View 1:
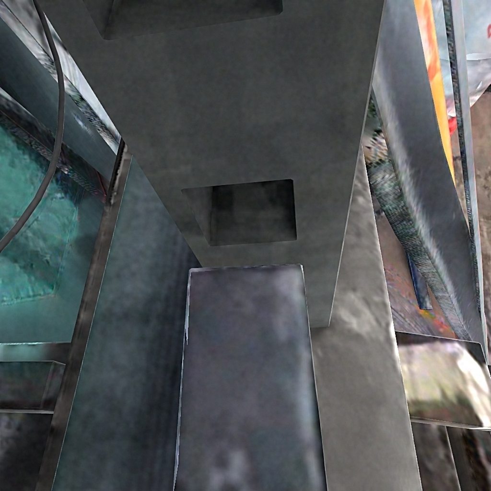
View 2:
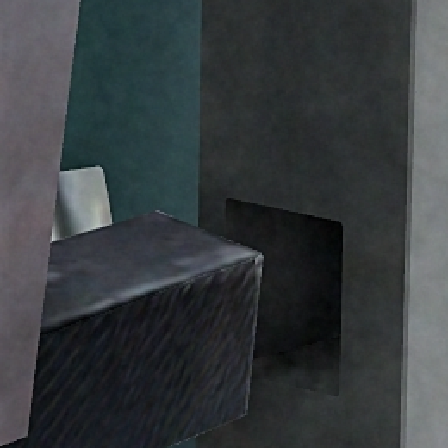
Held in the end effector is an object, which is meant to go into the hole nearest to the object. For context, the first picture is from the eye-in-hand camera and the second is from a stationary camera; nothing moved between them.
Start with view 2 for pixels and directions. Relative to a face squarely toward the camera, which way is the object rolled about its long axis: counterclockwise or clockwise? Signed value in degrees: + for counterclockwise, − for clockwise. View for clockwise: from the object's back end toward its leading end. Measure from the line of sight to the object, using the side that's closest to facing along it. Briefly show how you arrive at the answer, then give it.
Across its leading end, its midline runs from (196, 392) to (212, 230)
Square to the camera, that would run from (233, 395) to (174, 228)
So it's rolled about 34° clockwise
So: -34

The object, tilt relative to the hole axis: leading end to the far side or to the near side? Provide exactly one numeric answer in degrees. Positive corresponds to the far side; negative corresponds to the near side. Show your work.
Leading end at (203, 312)
30 mm back along its center line: (64, 360)
If it were straight, that would be at (63, 347)
The difference has a component of 2.5 px to the far side
At about 4.78 px/mm, that's 2.5 / 4.78 = 0.5 mm
Its back end leans asin(0.5 / 30) = 1° that way, so its leading end points to the near side
So: -1

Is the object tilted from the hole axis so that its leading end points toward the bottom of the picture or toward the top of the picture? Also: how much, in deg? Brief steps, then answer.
Leading end at (203, 312)
30 mm back along its center line: (64, 360)
If it were straight, that would be at (63, 347)
The difference has a component of 13.3 px toward the bottom of the picture
At about 6.89 px/mm, that's 13.3 / 6.89 = 1.9 mm
Its back end leans asin(1.9 / 30) = 4° that way, so its leading end points toward the top of the picture
So: up, 4°

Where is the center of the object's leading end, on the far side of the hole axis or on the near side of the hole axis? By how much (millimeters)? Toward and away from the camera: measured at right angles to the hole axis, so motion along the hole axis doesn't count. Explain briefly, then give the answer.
View 2: leading end at (203, 312), hole at (282, 296)
View 1: leading end at (244, 284), hole at (245, 217)
Let g be the gap along the axis, d the offset away from view 2's camera, and s the offset downward in view 2
s ≈ -0.7 mm
In view 2 it looks 11.9 mm out along the axis: 0.69 g + 0.73 d = 11.9
In view 1 it looks -0.1 mm across the axis (right is positive): -0.87 d + 0.48 s = -0.1
Solving: g = 17.5 mm, d = -0.3 mm
So: near side, 0.3 mm

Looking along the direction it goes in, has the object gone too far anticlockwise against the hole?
No

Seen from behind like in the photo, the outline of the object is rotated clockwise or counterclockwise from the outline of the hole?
clockwise

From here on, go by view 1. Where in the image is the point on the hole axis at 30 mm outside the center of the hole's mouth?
(245, 342)

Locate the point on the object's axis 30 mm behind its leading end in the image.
(247, 437)

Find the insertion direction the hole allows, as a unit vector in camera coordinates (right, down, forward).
[0.00, -0.89, 0.46]

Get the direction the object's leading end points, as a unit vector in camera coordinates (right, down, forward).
[-0.02, -0.92, 0.40]

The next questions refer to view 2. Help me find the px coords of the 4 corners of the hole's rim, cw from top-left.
(225, 197), (343, 222), (339, 397), (222, 368)

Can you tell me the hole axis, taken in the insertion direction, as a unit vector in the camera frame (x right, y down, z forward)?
[0.61, -0.16, 0.77]

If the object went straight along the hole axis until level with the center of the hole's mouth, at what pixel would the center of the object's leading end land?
(282, 292)

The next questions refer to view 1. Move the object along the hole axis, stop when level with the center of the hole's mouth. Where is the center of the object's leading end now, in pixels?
(244, 216)
